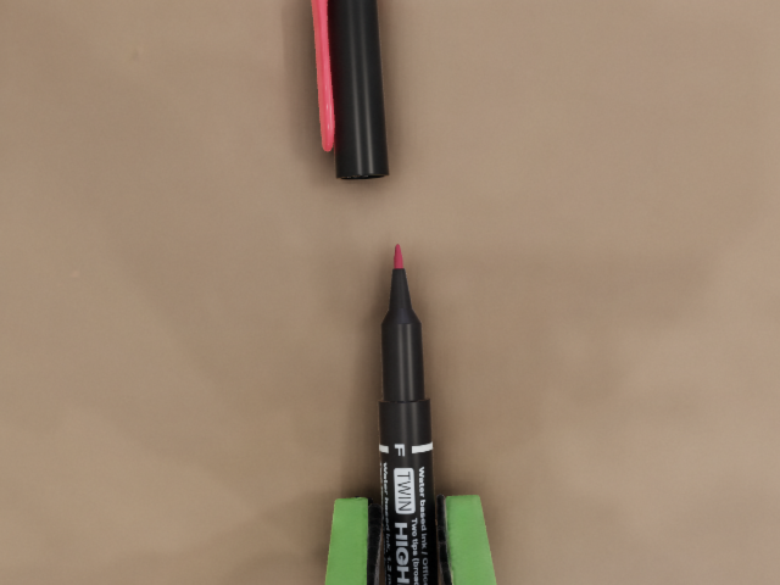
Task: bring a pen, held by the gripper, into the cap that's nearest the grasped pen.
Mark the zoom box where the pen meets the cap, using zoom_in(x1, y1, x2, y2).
zoom_in(290, 160, 540, 410)
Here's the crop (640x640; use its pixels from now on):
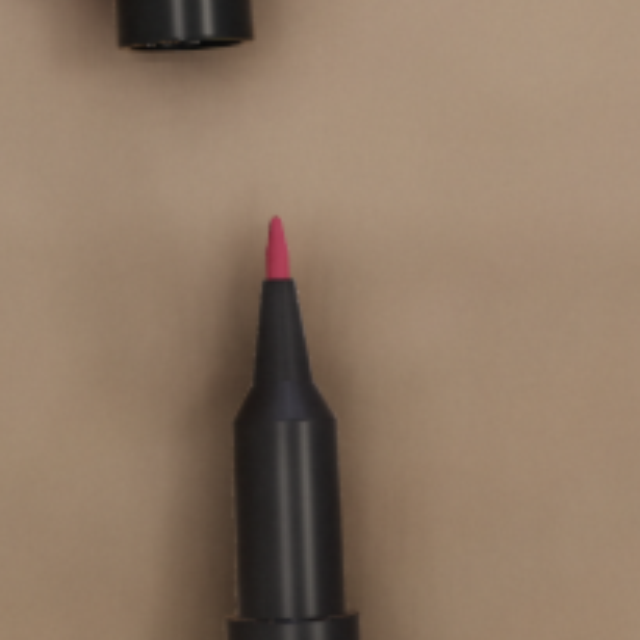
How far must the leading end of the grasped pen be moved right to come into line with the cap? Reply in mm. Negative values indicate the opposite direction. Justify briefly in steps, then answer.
Leading end at [275, 215], cap at [186, 46]
Gap along the axis ≈ 13.6 mm
Pushed straight in, it lands at [265, 43]
Its miss has a component of 79.3 px right
Scale that way ≈ 12.77 px/mm
Offset = 79.3 / 12.77 = 6.2 mm
=> -6.2
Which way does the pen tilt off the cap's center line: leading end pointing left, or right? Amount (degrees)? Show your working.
Leading end at [275, 215]
30 mm back along its center line: [291, 594]
If it were straight, that would be at [298, 587]
The difference has a component of 7.6 px left
At about 12.53 px/mm, that's 7.6 / 12.53 = 0.6 mm
Its back end leans asin(0.6 / 30) = 1° that way, so its leading end points right
=> right, 1°
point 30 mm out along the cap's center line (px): [210, 429]
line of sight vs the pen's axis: 85°
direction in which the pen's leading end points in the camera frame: [-0.04, -1.00, 0.03]
